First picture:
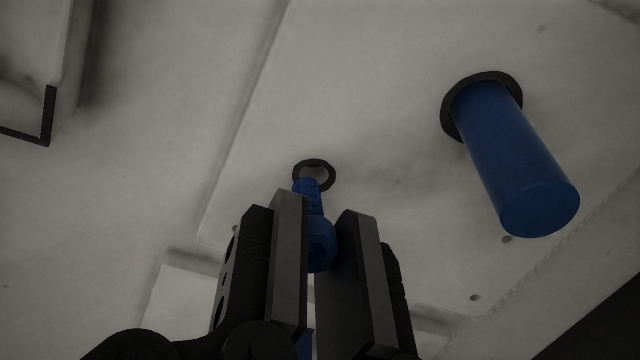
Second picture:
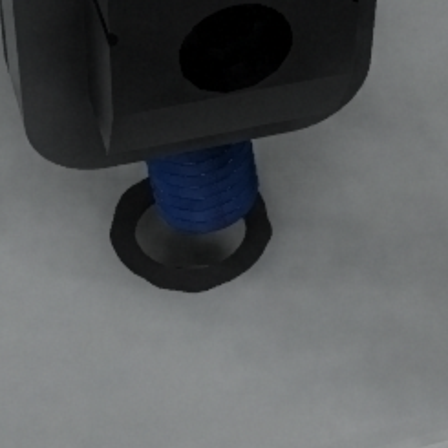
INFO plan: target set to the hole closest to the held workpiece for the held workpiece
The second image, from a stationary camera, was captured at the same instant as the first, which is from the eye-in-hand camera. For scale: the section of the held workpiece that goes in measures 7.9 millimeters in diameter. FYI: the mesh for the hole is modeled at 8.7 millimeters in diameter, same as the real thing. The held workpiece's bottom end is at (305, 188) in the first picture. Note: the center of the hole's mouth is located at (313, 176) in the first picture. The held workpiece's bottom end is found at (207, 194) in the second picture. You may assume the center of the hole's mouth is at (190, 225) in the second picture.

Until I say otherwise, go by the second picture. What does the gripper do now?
Tilt the held workpiece's back end 6° right, pivoting on its leading end. Move the held workpiece 1 mm left and 2 mm farther from the camera. Then slide it straight in.
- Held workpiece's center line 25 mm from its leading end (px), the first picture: (311, 246)
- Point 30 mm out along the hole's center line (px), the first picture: (316, 252)
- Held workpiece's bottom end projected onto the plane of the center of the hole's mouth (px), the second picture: (209, 244)
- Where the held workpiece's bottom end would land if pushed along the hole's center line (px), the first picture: (305, 176)
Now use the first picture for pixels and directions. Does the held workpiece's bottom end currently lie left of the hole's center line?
Yes
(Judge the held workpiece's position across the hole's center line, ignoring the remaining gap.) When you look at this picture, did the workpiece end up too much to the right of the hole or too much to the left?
left
